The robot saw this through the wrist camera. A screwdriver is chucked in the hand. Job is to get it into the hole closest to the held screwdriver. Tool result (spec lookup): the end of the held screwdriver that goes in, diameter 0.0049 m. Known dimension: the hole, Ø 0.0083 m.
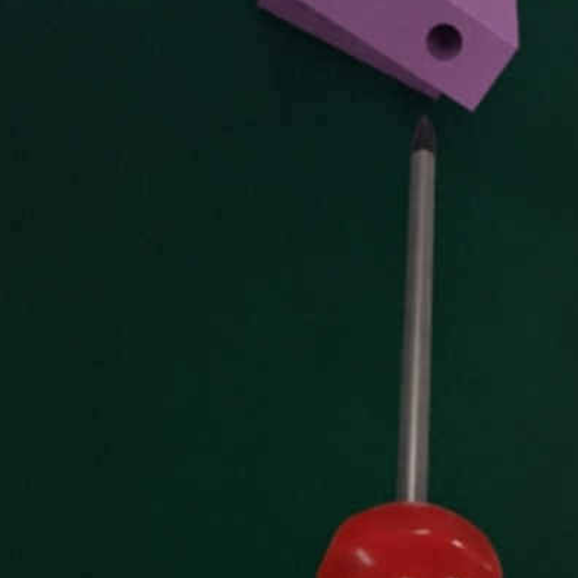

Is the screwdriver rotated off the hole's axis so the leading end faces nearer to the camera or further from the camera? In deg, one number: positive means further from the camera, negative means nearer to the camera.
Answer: -1
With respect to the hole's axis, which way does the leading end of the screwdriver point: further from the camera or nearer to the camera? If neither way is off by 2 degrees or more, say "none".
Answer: none
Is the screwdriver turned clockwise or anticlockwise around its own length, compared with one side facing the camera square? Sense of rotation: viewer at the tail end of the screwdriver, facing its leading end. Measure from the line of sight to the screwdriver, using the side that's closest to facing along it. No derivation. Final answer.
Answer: Clockwise
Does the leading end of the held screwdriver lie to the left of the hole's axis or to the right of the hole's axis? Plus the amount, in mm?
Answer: 3.8 mm left
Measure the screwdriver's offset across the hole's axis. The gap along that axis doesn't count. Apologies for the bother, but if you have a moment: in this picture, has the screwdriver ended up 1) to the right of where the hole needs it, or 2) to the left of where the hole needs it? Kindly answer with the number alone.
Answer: 2
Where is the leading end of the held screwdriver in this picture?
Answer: [424, 118]
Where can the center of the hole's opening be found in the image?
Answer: [444, 42]
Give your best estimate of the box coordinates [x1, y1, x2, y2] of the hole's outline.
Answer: [425, 23, 462, 60]
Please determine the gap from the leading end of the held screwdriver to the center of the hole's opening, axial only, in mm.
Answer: 28.6
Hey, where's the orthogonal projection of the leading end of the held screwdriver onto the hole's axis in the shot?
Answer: [442, 118]
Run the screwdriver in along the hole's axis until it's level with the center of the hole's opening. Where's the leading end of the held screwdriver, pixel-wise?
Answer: [427, 42]
